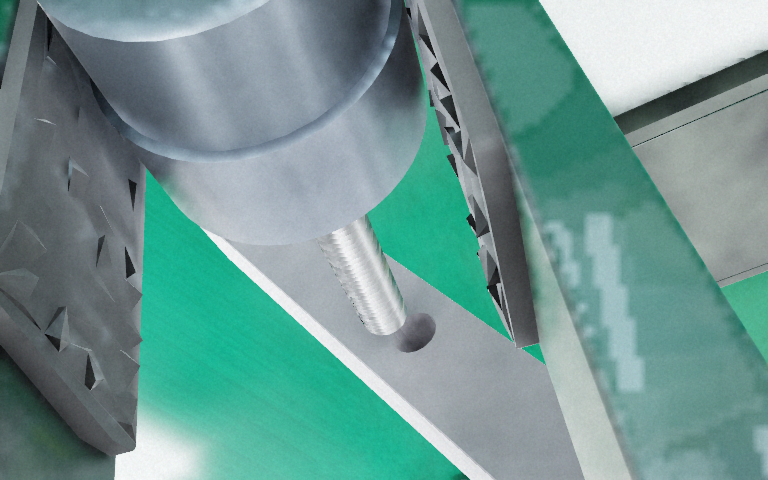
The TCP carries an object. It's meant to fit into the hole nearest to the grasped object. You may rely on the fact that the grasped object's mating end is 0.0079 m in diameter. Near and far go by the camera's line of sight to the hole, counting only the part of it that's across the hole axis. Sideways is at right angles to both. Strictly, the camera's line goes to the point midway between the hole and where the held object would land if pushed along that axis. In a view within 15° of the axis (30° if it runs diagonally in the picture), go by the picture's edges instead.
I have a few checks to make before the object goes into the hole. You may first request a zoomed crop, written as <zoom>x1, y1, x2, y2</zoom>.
<zoom>210, 190, 500, 480</zoom>
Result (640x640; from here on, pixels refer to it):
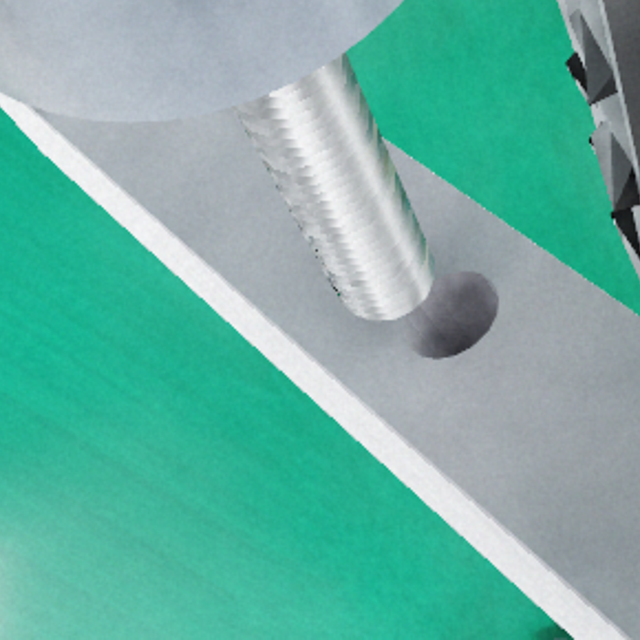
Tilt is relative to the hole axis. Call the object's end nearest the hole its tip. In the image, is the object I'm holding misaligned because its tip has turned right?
No
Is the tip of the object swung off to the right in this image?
No.
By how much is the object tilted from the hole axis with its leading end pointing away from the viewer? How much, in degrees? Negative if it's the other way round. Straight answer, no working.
22
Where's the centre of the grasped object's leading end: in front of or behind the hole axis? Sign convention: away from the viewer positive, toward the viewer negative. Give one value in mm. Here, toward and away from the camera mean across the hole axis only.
-3.2
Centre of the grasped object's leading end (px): (383, 272)
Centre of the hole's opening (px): (450, 314)
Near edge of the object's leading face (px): (411, 311)
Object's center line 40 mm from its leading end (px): (261, 23)
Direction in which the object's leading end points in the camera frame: [0.18, 0.44, 0.88]
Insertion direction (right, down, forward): [0.45, 0.62, 0.64]
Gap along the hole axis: 11.5 mm
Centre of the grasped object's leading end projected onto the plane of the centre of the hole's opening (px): (447, 353)
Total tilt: 23 degrees
